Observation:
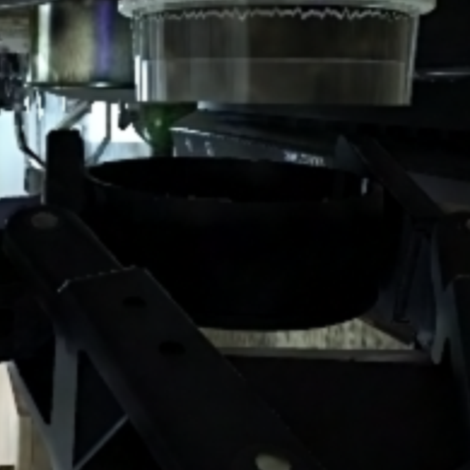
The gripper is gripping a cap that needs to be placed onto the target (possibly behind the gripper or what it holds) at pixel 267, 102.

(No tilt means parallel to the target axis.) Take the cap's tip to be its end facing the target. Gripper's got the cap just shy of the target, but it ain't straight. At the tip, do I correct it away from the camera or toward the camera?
Away
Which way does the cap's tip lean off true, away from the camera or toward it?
Toward
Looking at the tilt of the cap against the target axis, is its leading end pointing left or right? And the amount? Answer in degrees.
Right, 1°
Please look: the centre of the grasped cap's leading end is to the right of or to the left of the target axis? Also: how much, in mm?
Left, 7.2 mm
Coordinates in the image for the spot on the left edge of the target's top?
[136, 99]
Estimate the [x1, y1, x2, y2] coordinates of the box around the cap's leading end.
[80, 156, 383, 202]
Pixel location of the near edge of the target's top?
[271, 103]
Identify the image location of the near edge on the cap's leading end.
[221, 201]
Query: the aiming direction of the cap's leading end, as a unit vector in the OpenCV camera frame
[0.02, -1.00, -0.07]
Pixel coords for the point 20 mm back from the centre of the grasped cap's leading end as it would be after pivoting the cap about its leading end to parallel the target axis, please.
[224, 281]
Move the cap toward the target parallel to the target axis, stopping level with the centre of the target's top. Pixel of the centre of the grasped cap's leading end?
[227, 101]
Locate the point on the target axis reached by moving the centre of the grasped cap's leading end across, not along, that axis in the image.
[265, 176]
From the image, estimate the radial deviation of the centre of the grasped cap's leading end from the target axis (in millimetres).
7.2 mm
